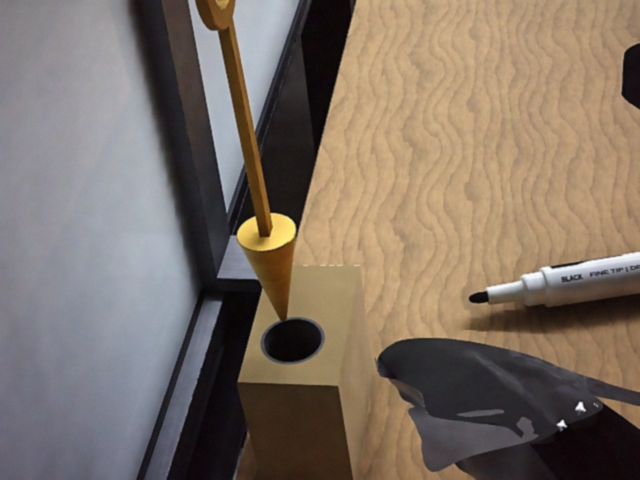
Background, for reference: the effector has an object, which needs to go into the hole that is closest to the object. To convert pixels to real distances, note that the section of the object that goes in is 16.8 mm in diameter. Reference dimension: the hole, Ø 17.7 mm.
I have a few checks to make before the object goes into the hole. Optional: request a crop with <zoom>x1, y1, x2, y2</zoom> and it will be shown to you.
<zoom>180, 190, 440, 450</zoom>
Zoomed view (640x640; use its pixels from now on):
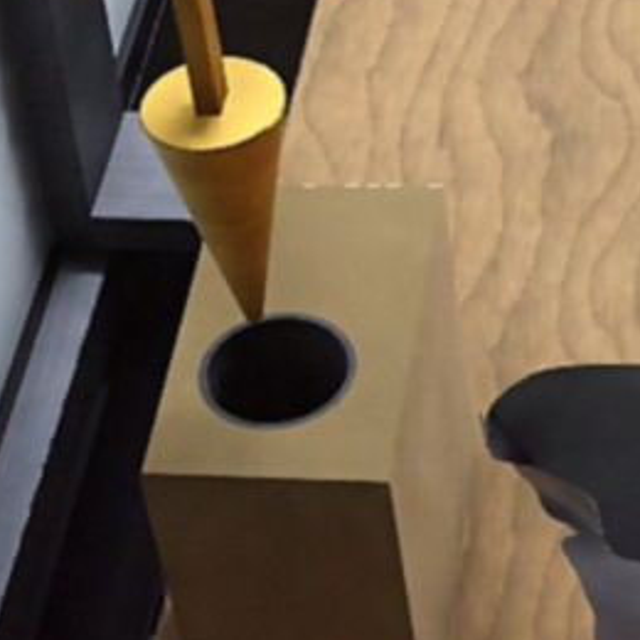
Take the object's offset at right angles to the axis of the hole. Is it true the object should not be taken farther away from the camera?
Yes
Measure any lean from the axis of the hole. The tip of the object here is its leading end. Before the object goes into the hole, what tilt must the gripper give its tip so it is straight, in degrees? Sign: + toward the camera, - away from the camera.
-2°
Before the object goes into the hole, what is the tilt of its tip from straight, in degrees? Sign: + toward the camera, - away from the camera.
+2°
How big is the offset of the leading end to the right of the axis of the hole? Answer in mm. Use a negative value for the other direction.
-1.5
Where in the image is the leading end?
(254, 318)
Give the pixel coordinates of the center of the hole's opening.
(276, 369)
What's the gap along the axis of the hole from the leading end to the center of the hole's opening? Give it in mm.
7.7 mm
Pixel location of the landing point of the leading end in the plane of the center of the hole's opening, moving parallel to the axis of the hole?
(263, 362)
